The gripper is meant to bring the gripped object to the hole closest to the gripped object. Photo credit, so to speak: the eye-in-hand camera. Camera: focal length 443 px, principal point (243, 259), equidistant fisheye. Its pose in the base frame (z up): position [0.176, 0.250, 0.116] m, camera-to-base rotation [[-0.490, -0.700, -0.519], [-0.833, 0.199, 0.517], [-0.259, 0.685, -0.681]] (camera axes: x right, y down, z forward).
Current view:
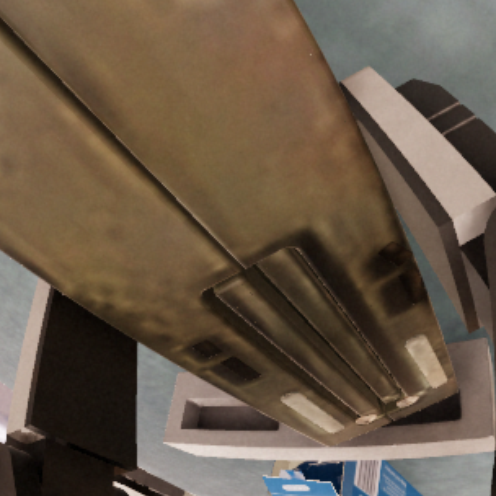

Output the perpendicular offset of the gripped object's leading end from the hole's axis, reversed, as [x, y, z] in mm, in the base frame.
[0.0, -0.3, 0.0]

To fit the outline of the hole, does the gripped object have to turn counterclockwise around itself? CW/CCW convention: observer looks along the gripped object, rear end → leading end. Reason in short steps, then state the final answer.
Across its leading end, its midline runs from (323, 430) to (452, 374)
Matched to the hole, that would run from (321, 408) to (458, 397)
So it's rolled about 20° counterclockwise
=> no

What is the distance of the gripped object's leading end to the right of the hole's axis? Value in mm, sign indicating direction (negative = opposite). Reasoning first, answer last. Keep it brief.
Leading end at (387, 404), hole at (390, 406)
Gap along the axis ≈ 3.1 mm
Pushed straight in, it lands at (389, 406)
Its miss has a component of 0.8 px left
Scale that way ≈ 2.48 px/mm
Offset = 0.8 / 2.48 = 0.3 mm
=> -0.3

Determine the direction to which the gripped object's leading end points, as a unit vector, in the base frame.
[-0.97, 0.04, -0.24]

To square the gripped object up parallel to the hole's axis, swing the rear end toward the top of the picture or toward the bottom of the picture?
up

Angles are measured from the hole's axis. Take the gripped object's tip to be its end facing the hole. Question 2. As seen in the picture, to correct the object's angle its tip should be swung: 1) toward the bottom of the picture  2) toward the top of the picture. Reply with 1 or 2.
1

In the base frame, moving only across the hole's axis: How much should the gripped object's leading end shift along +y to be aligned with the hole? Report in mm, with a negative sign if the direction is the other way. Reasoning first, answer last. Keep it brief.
Move right ≈ 0.3 mm, along [0.04, -0.98, -0.17]
Move toward the bottom of the picture ≈ 0.1 mm, along [-0.21, -0.18, 0.96]
y: 0.3 × -0.98 + 0.1 × -0.18 = -0.3 mm
=> -0.3
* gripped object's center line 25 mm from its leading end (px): (370, 386)
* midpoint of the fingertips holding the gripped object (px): (217, 218)
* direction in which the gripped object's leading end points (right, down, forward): [0.50, 0.52, 0.69]
